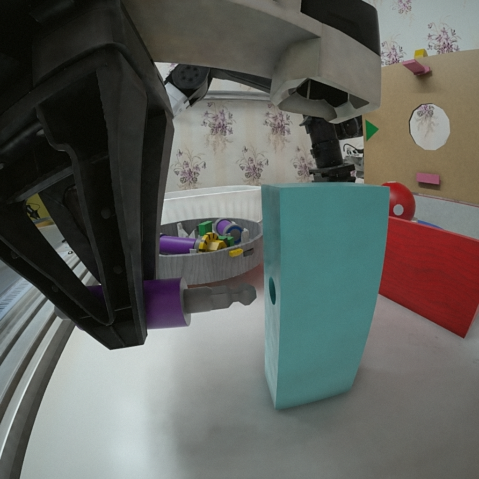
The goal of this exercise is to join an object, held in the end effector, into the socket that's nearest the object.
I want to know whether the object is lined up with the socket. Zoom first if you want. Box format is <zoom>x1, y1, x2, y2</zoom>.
<zoom>130, 220, 290, 380</zoom>
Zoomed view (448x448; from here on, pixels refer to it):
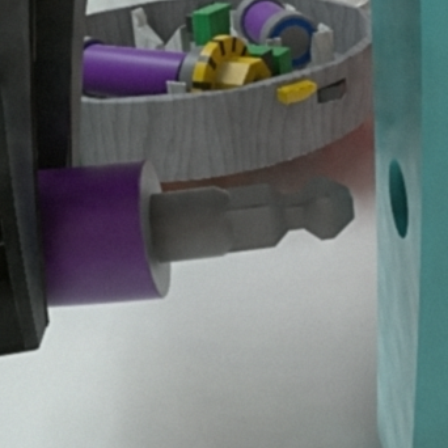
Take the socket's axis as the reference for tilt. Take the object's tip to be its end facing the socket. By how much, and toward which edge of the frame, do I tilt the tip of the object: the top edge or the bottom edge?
2° toward the bottom edge
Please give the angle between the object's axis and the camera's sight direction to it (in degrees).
83
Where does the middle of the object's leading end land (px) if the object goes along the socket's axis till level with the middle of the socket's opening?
[400, 197]
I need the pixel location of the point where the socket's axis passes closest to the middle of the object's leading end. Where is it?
[350, 204]
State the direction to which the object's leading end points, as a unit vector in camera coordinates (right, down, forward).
[0.99, -0.13, 0.08]
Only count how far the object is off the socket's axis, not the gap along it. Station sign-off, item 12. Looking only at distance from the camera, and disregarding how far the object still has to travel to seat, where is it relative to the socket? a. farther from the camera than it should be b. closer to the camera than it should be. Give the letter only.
b
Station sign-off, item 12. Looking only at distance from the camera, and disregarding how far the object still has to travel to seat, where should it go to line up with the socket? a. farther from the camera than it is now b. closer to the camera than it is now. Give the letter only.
a
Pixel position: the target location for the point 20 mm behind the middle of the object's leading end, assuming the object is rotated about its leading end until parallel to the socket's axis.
[194, 219]
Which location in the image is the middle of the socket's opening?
[398, 198]
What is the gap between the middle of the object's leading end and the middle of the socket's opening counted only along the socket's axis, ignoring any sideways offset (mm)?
6.3
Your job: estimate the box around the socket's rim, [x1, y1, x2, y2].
[388, 158, 408, 238]
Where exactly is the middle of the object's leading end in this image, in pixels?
[352, 203]
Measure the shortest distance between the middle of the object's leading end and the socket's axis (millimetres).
1.5
